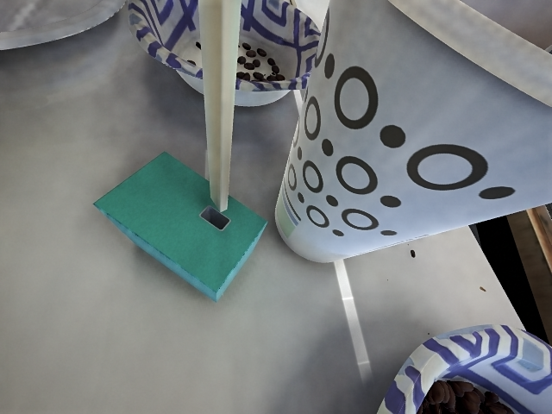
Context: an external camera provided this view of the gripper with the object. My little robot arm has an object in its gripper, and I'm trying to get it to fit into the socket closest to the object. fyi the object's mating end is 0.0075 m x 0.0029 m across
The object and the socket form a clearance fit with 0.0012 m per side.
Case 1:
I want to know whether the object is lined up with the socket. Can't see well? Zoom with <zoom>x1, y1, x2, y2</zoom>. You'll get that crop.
<zoom>170, 150, 270, 250</zoom>
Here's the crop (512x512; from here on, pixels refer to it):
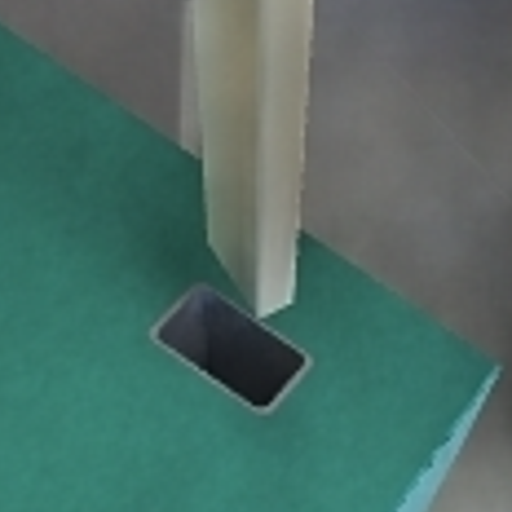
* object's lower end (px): (250, 269)
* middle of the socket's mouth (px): (231, 347)
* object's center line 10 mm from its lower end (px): (250, 189)
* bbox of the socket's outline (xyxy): [153, 285, 308, 412]
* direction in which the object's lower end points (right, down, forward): [-0.23, 0.48, 0.85]
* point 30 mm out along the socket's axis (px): (229, 103)
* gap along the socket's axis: 0.007 m
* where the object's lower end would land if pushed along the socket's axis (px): (249, 312)
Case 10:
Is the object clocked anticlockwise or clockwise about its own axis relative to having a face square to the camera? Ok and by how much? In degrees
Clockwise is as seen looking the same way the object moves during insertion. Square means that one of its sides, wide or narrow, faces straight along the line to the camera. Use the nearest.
anticlockwise, 29.6°
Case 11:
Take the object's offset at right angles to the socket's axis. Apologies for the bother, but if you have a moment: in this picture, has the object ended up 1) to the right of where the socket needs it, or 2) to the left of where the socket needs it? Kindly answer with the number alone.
1
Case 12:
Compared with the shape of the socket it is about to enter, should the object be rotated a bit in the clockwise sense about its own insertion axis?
No
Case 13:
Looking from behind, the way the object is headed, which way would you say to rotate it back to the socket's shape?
Counterclockwise.
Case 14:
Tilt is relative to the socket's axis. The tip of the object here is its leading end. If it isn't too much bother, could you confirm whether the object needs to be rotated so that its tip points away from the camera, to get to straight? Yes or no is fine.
Yes
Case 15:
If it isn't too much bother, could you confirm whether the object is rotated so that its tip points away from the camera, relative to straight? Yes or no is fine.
No
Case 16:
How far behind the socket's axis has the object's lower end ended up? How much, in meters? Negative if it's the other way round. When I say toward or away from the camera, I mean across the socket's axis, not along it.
+0.003
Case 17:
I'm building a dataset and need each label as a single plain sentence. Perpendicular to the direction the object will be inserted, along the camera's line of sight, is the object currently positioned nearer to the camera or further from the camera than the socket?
It is positioned further from the camera.
